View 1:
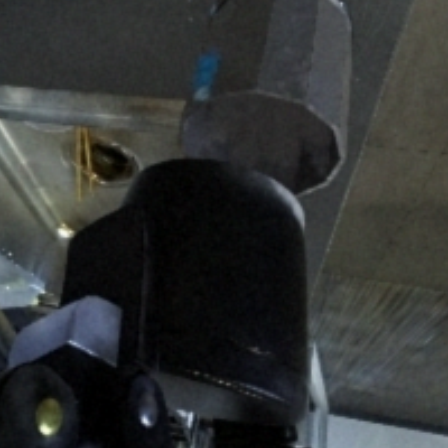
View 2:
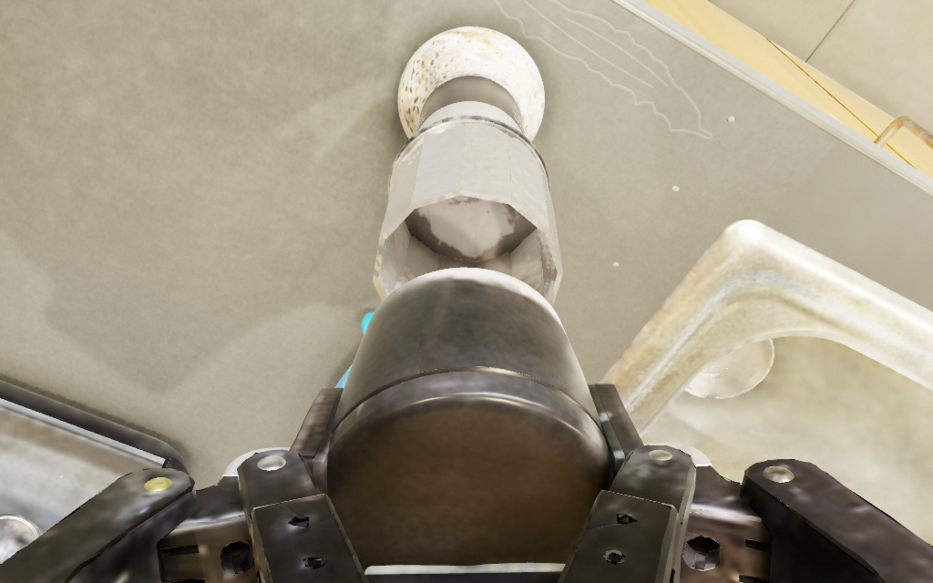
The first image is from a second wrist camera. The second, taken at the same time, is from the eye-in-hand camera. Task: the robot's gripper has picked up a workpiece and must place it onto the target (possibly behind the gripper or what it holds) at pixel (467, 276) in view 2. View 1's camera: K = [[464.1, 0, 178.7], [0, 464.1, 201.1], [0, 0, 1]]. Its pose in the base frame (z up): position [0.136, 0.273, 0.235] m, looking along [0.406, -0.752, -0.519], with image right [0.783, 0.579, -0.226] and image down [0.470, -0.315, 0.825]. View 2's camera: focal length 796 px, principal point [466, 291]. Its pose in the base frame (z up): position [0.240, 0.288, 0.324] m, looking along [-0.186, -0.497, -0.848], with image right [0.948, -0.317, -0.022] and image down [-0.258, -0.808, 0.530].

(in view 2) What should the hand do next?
Shift the workpiece 11.0 mm to the near side. Then slide it straight on.

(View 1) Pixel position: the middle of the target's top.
[257, 152]

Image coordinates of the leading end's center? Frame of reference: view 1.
[214, 208]

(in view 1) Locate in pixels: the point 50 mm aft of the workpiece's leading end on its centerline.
[175, 388]

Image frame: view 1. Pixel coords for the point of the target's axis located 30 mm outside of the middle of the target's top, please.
[241, 240]

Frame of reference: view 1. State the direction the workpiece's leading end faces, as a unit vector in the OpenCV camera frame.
[0.22, -0.84, 0.50]

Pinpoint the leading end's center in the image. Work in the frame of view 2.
[464, 352]

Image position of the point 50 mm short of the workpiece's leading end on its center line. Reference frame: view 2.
[464, 506]

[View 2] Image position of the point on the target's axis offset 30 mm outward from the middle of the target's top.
[464, 344]

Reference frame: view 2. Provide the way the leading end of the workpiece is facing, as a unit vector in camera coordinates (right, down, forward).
[0.00, -0.54, 0.84]

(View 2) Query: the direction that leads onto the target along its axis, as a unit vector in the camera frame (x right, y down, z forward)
[0.02, -0.53, 0.85]

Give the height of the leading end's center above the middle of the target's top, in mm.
18.2 mm

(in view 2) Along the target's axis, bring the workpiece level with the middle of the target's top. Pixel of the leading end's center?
[466, 311]

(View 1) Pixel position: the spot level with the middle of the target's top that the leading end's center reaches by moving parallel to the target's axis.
[225, 159]

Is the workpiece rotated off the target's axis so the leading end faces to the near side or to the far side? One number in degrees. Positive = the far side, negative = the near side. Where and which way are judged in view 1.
-1.4

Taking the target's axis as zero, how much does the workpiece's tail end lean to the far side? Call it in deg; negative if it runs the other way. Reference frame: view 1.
1.4
